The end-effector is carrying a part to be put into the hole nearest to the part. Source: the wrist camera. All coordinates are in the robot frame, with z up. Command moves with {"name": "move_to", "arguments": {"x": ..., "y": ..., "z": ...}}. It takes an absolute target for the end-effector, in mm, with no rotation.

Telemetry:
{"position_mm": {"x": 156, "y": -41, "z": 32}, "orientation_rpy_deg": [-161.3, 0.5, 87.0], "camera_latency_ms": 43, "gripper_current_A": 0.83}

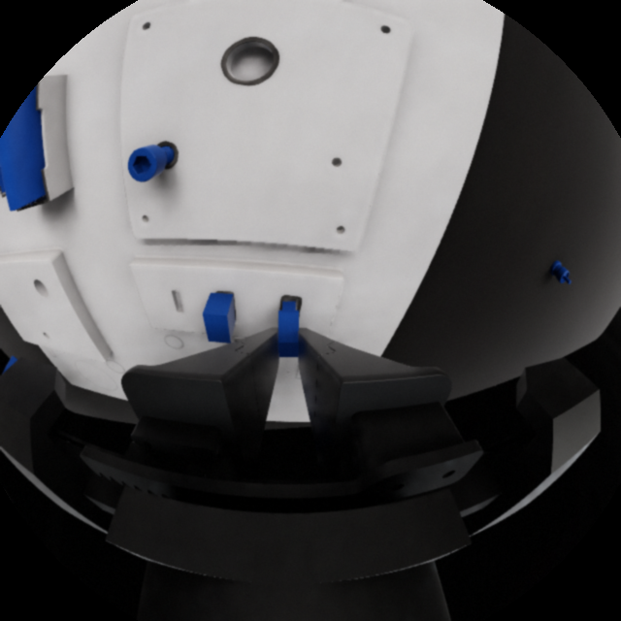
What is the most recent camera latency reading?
43 ms
